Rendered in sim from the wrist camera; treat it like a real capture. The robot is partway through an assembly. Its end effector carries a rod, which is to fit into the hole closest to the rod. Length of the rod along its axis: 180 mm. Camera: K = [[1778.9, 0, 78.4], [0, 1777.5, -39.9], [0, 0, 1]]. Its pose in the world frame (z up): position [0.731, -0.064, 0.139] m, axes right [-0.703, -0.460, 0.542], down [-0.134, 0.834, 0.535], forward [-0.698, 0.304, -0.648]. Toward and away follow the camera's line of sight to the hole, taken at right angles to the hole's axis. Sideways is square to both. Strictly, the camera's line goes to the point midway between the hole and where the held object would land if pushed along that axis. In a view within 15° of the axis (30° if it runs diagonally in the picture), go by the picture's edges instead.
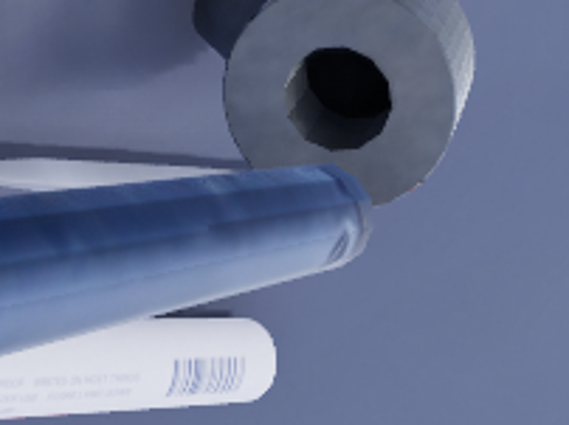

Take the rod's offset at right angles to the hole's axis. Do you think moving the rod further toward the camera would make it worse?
No

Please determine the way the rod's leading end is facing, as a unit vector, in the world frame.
[-0.95, 0.12, -0.30]

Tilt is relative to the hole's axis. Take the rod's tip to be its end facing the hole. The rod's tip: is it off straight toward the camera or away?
Away, by 8°.

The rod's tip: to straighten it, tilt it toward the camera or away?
Toward, by 8°.

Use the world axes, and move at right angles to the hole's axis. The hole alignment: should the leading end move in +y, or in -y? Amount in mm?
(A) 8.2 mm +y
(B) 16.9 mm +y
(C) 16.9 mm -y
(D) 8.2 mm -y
D

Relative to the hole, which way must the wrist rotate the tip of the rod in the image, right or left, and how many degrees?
Left, 15 degrees

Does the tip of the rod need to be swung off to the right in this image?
No.

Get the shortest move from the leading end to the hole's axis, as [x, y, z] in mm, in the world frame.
[3.6, -8.2, -5.6]

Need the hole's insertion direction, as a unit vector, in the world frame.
[-0.84, 0.00, -0.55]

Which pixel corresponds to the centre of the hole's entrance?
(337, 99)

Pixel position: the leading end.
(323, 215)

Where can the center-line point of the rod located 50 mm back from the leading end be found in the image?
(176, 242)

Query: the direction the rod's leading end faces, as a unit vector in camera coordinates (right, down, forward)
[0.45, 0.07, 0.89]

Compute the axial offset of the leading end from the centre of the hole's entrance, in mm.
21.8 mm

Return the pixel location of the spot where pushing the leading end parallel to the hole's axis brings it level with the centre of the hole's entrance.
(348, 168)

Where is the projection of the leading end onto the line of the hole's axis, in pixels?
(311, 140)
